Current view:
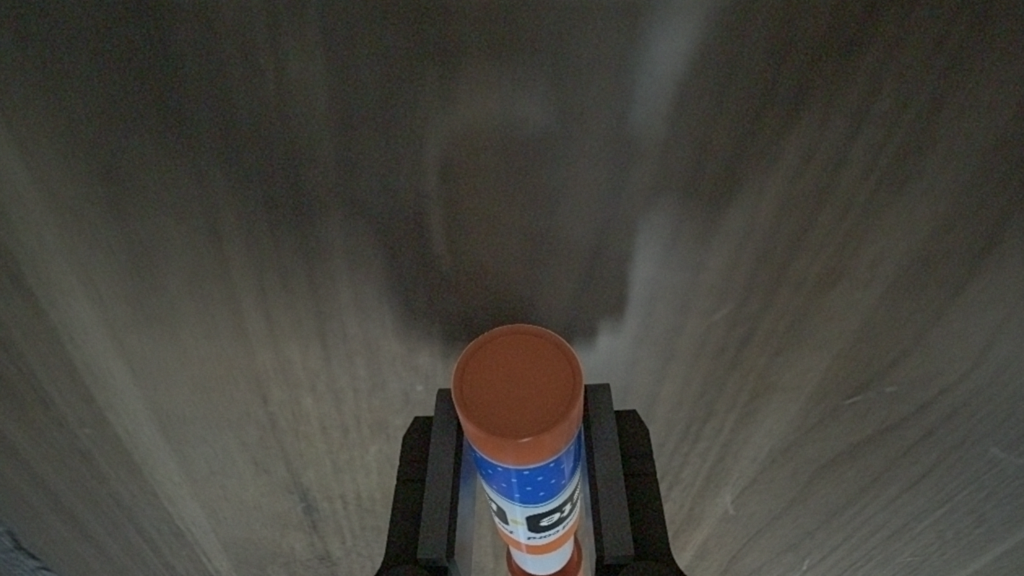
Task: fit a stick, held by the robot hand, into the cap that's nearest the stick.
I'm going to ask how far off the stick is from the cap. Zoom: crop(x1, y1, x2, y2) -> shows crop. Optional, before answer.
crop(440, 316, 700, 576)
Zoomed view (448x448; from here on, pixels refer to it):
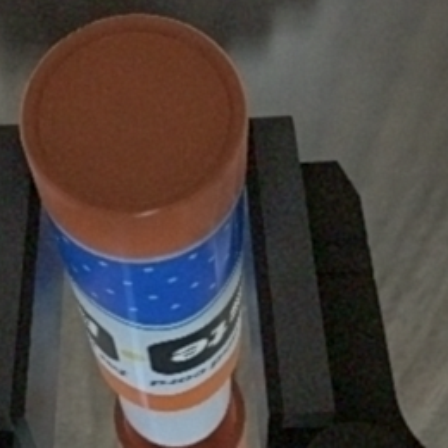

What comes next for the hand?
Swing the stick's back end 9.9° away from the camera, pivoting on its leading end. Shift the stick 1.7 mm toward the camera. Then guide it straight in.
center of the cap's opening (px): [179, 411]
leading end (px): [174, 386]
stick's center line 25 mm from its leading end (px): [168, 346]
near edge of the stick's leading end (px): [181, 446]
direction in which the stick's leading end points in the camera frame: [0.08, 0.59, 0.80]
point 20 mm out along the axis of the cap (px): [174, 363]
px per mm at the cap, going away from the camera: 5.3
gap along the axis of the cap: 6.8 mm
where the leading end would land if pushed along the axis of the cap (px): [176, 402]
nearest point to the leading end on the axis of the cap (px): [177, 395]
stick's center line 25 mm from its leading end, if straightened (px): [167, 321]
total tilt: 9.9°
